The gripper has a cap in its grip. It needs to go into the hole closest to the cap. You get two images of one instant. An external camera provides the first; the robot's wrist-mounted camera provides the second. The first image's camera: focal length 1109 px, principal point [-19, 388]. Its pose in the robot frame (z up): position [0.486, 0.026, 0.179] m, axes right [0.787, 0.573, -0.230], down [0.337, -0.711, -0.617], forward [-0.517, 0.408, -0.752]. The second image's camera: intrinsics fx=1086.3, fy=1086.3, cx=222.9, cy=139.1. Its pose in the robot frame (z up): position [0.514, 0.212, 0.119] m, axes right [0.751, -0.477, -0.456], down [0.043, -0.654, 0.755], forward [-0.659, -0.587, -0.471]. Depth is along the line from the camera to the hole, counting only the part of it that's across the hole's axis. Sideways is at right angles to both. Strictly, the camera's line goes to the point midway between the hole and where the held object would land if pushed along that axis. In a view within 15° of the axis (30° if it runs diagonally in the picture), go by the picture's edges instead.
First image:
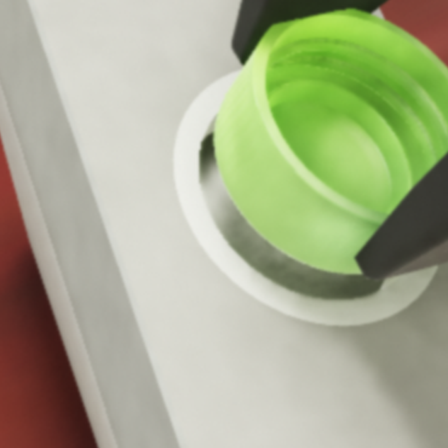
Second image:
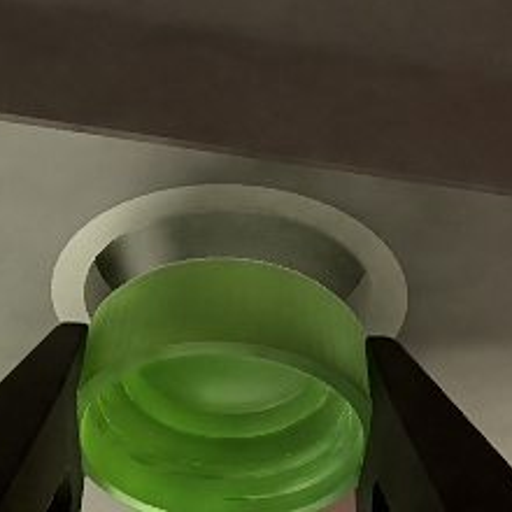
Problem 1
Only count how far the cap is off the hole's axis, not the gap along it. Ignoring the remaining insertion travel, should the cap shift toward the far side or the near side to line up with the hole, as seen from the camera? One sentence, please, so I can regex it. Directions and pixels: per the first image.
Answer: It should shift toward the far side.
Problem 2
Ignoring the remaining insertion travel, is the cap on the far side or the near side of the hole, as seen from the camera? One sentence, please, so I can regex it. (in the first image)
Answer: It is on the near side.
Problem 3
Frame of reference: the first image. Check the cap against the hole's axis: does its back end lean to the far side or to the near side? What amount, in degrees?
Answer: far side, 4°
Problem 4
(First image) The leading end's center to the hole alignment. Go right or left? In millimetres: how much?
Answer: right, 1 mm
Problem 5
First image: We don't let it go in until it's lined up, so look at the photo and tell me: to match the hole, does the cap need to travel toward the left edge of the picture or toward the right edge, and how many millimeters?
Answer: Toward the right edge, 1 mm
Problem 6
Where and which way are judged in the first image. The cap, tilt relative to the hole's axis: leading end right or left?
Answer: left
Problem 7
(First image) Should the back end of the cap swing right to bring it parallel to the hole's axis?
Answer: no
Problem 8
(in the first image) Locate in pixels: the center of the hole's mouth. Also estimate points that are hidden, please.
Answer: [311, 189]
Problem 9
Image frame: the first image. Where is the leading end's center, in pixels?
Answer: [316, 173]
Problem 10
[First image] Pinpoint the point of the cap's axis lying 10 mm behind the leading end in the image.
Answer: [359, 125]
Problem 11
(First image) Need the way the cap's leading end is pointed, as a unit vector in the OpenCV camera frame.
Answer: [-0.25, 0.39, 0.88]
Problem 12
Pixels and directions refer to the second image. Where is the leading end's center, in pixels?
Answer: [226, 346]
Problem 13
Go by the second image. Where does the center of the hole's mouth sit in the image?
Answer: [229, 304]
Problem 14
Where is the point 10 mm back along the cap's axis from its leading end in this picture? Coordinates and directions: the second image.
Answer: [224, 422]
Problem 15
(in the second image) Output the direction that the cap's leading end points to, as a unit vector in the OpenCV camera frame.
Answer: [0.02, -0.62, 0.78]
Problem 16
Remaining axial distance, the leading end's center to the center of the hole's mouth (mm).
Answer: 4 mm
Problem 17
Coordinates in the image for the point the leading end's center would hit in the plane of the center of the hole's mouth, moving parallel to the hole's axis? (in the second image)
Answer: [227, 314]
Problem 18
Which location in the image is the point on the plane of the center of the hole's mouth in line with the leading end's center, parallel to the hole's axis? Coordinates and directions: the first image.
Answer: [300, 191]
